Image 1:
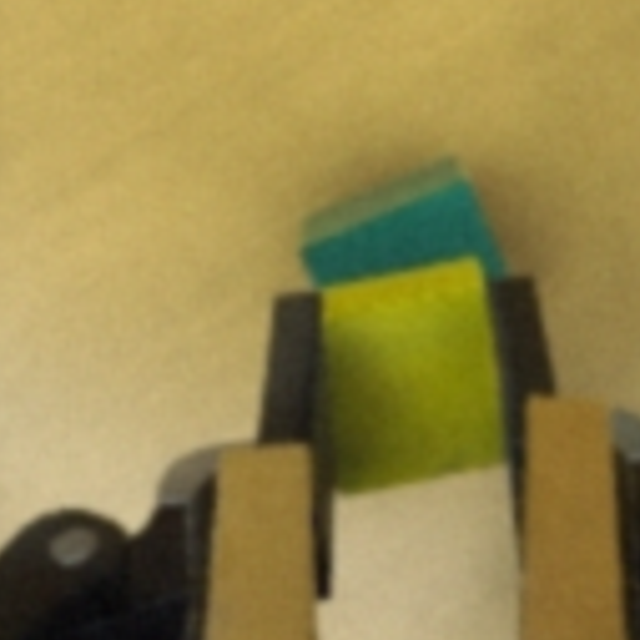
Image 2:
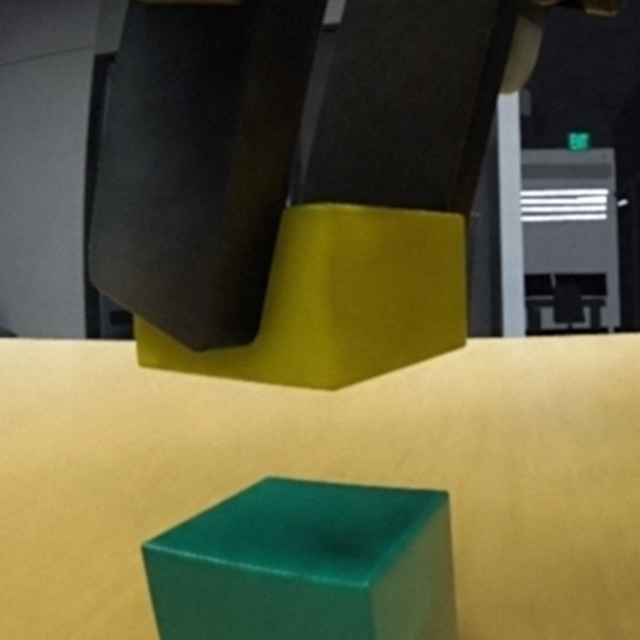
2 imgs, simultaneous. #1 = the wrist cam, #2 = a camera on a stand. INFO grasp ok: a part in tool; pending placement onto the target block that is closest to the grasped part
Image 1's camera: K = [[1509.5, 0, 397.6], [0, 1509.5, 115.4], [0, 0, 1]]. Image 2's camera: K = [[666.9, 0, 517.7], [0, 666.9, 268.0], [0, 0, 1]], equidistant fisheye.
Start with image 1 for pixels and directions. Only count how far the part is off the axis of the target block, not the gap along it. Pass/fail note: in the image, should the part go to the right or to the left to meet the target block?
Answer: To the right
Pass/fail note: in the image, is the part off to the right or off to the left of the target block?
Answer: Off to the left
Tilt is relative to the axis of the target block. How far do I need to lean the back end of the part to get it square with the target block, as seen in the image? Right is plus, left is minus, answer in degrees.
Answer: 2°
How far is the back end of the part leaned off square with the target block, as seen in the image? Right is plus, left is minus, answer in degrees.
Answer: -2°
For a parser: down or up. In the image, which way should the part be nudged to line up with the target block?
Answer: up
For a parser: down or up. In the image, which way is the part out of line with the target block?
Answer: down
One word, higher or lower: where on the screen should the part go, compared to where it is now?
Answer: higher
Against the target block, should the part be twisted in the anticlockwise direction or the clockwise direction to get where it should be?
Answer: anticlockwise
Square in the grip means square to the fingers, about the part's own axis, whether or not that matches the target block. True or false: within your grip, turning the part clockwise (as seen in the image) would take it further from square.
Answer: False
